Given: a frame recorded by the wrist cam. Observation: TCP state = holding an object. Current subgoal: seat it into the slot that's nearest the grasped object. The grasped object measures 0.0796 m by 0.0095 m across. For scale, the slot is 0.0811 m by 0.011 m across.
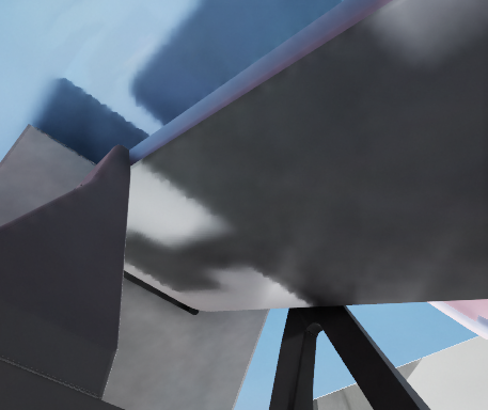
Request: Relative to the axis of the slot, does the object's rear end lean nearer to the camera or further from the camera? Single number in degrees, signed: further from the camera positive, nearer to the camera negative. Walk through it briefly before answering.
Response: If it were straight, the object would be seen about 18° from end-on
It's seen about 27° from end-on
Its rear end leans 27 - 18 = 9° further from the camera, so its leading end points nearer to the camera
Answer: 9

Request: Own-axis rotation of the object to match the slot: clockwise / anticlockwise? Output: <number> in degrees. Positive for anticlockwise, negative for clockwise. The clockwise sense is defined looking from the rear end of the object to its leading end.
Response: -1

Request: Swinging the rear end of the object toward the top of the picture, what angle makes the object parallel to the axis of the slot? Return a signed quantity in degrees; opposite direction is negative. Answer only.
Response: -1

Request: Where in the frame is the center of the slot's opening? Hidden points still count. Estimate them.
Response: (126, 264)

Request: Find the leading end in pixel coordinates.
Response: (130, 262)

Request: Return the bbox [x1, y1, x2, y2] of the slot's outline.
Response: [31, 204, 206, 316]

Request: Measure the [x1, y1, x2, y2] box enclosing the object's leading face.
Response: [48, 208, 198, 309]

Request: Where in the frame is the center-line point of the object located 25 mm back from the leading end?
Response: (161, 255)

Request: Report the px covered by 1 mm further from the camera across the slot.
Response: 2.3

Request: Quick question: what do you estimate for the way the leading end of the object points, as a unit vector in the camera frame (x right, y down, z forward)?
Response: [-0.61, 0.22, 0.76]

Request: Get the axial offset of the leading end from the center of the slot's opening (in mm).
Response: 6.2 mm

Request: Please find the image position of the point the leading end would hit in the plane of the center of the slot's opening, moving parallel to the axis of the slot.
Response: (126, 263)
